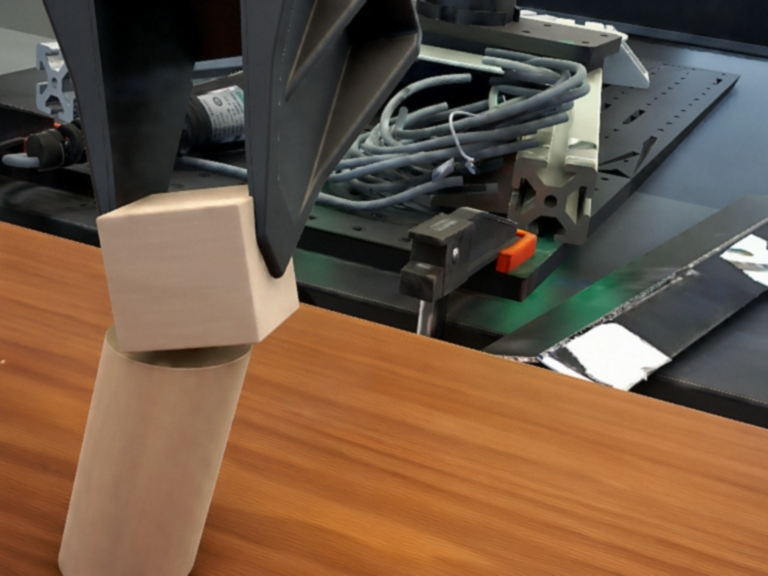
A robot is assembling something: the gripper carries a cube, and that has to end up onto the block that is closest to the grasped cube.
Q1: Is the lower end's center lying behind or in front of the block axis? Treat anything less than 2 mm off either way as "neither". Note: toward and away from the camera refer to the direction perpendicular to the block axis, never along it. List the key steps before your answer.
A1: Lower end at (213, 330), block at (179, 336)
Gap along the axis ≈ 5.1 mm
Pushed straight on, it lands at (211, 352)
Its miss has a component of 14.5 px toward the viewer
Scale that way ≈ 1.91 px/mm
Offset = 14.5 / 1.91 = 7.6 mm
Answer: In front
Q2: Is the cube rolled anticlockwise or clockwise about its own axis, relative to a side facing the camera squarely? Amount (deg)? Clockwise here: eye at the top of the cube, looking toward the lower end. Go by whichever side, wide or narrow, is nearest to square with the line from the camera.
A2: 22 degrees clockwise
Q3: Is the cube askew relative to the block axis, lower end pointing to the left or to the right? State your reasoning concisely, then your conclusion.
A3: Lower end at (213, 330)
20 mm back along its center line: (198, 237)
If it were straight, that would be at (218, 240)
The difference has a component of 20.8 px to the left
At about 4.92 px/mm, that's 20.8 / 4.92 = 4.2 mm
Its top leans asin(4.2 / 20) = 12° that way, so its lower end points to the right
Answer: Right
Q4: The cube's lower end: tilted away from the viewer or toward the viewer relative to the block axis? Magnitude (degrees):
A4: 10 degrees toward
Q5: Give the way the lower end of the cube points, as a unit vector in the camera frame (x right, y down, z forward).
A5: [0.13, 0.97, 0.21]
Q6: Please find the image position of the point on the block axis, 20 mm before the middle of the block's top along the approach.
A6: (184, 249)
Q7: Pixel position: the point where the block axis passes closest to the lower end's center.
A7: (180, 314)
